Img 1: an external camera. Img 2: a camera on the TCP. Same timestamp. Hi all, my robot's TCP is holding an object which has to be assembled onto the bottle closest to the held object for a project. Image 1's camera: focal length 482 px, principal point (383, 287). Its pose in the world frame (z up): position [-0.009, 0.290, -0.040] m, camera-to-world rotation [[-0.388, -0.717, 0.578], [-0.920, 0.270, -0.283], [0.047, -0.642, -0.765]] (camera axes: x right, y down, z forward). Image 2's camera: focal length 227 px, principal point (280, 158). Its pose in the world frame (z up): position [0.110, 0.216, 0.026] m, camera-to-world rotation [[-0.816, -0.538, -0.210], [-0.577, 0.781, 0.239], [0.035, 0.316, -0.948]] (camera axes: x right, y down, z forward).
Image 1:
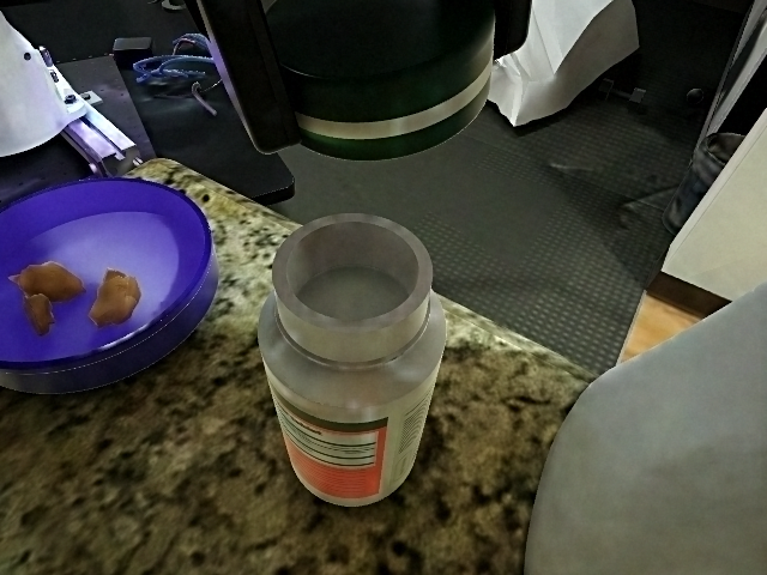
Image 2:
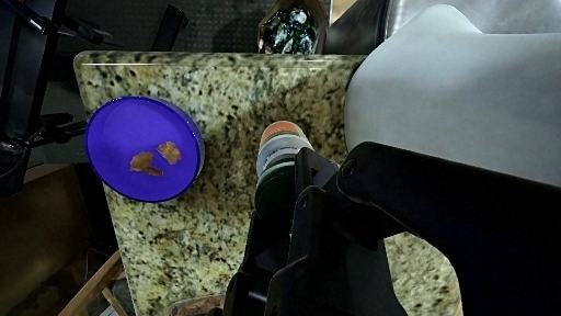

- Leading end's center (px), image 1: (381, 88)
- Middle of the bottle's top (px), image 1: (353, 266)
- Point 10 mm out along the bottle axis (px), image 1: (353, 235)
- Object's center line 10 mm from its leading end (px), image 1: (373, 35)
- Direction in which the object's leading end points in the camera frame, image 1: [0.12, 0.55, 0.83]
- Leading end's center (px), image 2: (293, 189)
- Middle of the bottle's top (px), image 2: (289, 178)
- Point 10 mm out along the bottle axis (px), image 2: (290, 184)
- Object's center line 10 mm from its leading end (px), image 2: (293, 201)
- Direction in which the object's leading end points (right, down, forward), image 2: [0.04, -0.48, 0.87]
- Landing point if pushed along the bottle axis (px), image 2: (288, 164)
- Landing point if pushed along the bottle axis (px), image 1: (374, 239)
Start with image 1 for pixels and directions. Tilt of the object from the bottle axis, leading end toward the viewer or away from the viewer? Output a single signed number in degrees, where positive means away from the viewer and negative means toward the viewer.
7
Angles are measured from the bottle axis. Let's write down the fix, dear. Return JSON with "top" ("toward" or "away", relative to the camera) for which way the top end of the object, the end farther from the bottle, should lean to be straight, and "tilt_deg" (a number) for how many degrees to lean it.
{"top": "away", "tilt_deg": 7}
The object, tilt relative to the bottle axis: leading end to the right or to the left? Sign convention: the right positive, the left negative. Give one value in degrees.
9
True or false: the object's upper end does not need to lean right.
false
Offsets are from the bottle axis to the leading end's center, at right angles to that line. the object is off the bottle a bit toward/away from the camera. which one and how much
away, 9.3 mm
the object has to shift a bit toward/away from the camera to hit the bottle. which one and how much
toward, 9.3 mm
